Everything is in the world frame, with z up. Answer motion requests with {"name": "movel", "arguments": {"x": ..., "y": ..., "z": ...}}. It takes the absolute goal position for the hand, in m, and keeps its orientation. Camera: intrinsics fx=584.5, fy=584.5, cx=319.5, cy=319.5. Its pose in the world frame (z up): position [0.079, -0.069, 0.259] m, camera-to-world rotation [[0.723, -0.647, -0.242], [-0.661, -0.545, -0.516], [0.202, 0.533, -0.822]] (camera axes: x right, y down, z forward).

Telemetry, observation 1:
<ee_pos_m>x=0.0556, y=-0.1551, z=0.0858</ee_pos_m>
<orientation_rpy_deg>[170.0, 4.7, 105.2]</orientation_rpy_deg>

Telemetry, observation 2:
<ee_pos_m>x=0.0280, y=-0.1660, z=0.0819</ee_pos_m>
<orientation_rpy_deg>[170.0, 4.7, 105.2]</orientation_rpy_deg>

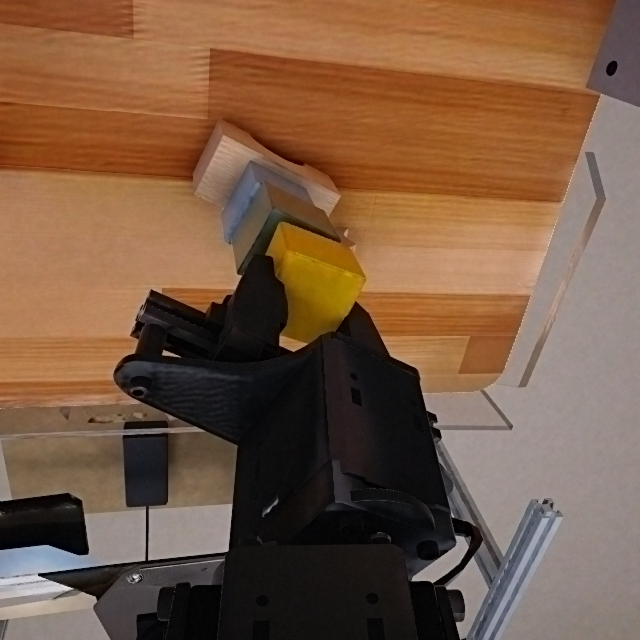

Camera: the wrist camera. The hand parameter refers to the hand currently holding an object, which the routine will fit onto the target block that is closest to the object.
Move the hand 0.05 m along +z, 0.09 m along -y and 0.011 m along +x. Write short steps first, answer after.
Now at x=0.0280, y=-0.1660, z=0.0819
Move by x=0.0110, y=-0.0900, z=0.0500
x: 0.0280 + 0.0110 = 0.0390
y: -0.1660 - 0.0900 = -0.2560
z: 0.0819 + 0.0500 = 0.1319
Answer: {"name": "movel", "arguments": {"x": 0.0390, "y": -0.2560, "z": 0.1319}}
